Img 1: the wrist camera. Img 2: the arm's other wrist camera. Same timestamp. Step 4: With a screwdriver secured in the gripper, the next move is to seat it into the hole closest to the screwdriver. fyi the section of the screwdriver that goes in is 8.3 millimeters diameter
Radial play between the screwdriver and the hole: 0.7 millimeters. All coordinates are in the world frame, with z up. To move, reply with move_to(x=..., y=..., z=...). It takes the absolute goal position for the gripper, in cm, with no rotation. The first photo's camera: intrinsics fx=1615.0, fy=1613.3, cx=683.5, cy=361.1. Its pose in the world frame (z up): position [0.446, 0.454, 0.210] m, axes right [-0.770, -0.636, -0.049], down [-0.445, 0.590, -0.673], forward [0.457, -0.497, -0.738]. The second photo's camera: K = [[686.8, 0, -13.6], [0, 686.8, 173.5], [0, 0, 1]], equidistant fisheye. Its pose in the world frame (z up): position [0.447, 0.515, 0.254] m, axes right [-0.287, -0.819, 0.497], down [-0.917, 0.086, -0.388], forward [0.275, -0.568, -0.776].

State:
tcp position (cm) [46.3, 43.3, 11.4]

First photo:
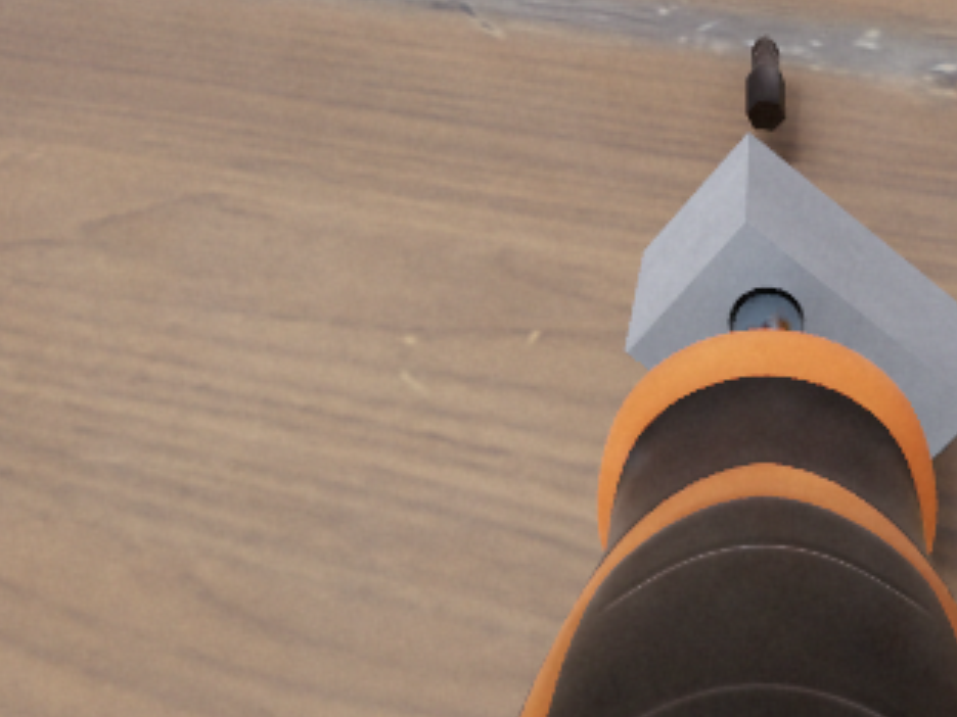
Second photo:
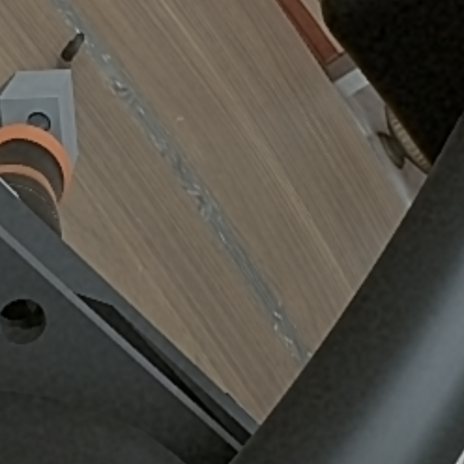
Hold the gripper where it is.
move_to(x=46.3, y=43.3, z=11.4)
